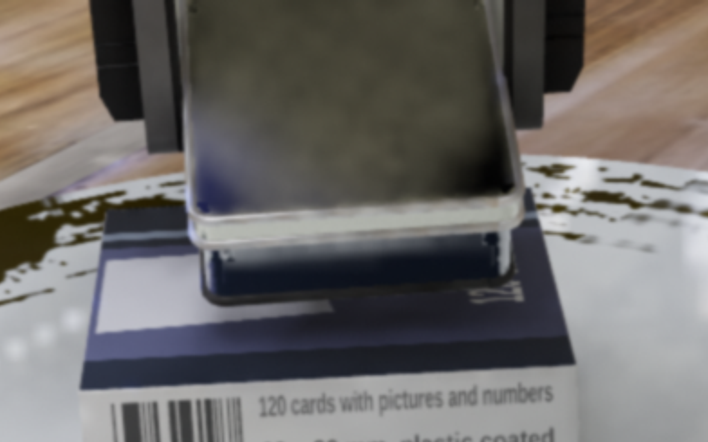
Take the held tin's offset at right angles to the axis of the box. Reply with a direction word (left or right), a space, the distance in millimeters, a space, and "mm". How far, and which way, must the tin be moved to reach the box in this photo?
left 4.7 mm
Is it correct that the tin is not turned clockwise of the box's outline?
Yes
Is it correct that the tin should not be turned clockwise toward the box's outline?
No
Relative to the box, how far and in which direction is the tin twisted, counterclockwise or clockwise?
It's twisted 2° counterclockwise.
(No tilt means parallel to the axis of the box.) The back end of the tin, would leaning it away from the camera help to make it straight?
Yes
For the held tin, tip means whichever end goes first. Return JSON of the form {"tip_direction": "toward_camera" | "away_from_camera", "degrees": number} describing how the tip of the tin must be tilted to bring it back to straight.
{"tip_direction": "toward_camera", "degrees": 21}
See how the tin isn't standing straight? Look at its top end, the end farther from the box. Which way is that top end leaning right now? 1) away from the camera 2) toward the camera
2
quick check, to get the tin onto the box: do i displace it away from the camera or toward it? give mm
toward the camera, 5.3 mm
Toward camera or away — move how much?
5.3 mm toward the camera.
